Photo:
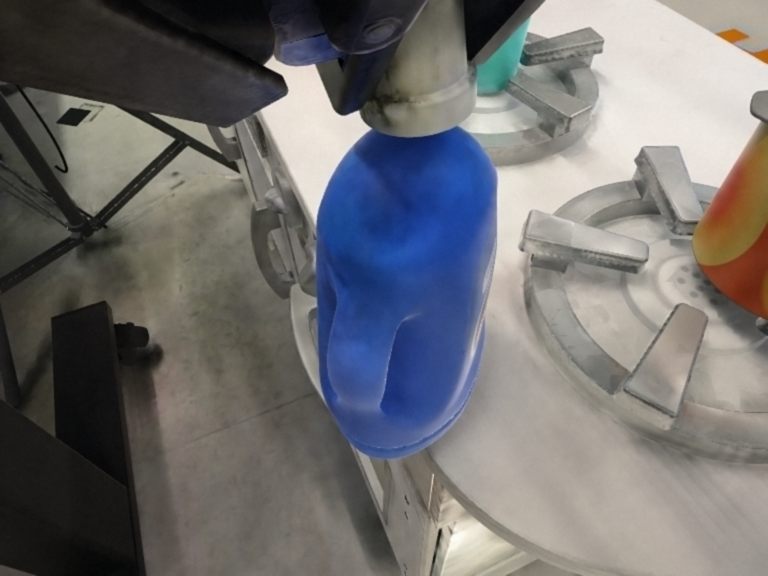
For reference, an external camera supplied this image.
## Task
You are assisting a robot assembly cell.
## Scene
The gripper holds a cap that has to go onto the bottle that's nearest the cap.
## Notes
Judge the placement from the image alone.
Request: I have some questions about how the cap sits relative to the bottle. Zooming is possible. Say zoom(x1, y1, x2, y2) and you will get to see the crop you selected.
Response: zoom(320, 0, 530, 210)
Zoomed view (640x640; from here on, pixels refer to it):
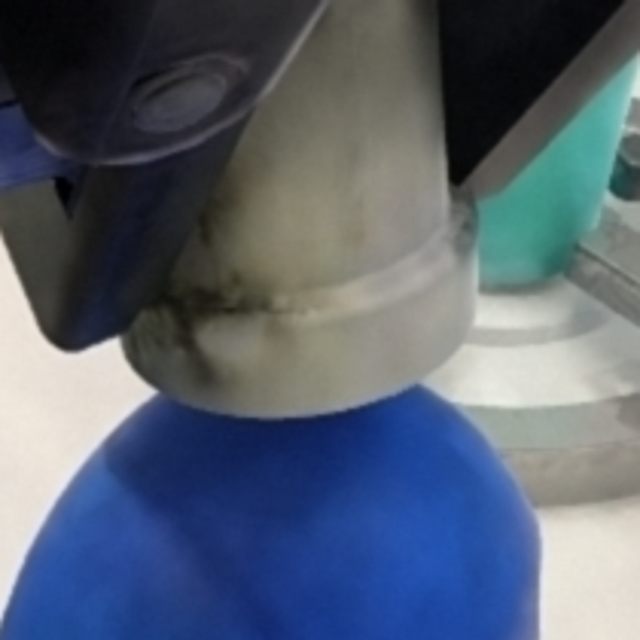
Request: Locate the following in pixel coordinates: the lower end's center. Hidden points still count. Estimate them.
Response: [296, 318]
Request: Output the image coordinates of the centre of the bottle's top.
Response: [265, 427]
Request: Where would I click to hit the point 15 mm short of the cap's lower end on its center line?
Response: [280, 105]
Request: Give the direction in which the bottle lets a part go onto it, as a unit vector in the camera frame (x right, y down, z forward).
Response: [0.03, 0.62, 0.78]
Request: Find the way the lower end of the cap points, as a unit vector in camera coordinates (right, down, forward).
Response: [0.12, 0.65, 0.75]
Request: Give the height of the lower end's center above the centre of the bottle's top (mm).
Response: 4.7 mm
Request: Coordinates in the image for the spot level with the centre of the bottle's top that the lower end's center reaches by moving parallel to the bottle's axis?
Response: [295, 376]
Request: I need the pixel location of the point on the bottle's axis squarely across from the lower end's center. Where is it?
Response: [265, 369]
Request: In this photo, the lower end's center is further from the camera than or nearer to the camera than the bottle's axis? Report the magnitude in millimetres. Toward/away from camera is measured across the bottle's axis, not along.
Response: further, 6.2 mm
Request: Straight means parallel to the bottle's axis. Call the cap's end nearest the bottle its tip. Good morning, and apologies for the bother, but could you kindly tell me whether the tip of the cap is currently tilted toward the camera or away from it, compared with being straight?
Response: Toward
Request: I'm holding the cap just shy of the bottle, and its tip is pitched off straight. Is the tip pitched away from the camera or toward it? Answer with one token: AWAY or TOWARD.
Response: TOWARD
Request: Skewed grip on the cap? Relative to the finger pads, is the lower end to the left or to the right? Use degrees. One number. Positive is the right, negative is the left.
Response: -1
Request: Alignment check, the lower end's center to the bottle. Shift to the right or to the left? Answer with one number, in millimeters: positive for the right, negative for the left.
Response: -2.1
